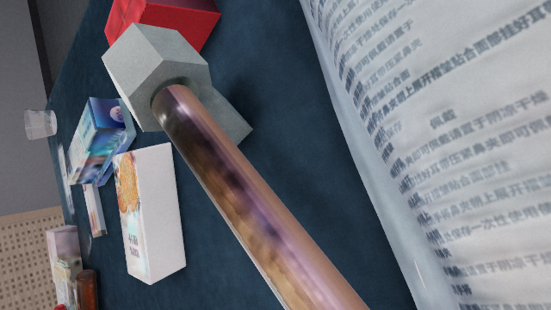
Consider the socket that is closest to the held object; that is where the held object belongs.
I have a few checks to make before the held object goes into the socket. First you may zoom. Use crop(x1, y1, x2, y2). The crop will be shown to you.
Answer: crop(50, 40, 260, 250)
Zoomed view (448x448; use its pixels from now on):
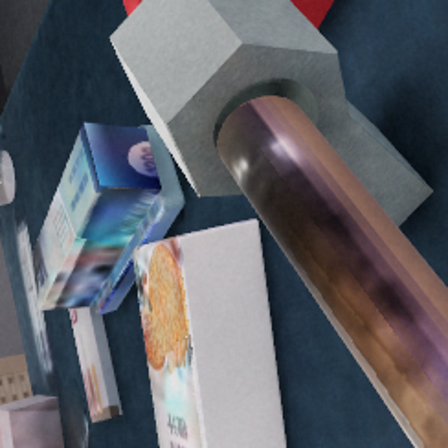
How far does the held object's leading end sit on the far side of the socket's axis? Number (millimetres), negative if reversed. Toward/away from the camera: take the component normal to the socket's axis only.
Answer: 0
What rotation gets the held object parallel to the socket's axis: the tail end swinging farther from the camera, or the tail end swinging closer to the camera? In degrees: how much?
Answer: Farther, 1°
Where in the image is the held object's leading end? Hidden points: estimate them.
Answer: [260, 133]
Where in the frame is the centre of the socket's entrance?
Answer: [268, 126]
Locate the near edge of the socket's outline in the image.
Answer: [241, 90]
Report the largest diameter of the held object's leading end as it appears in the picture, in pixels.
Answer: 94 px
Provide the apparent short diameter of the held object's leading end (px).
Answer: 71 px
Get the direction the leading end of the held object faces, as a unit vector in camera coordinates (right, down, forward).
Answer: [-0.58, -0.65, 0.50]
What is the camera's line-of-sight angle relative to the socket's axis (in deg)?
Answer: 43°
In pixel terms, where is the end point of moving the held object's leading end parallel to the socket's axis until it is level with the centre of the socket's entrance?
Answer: [260, 132]
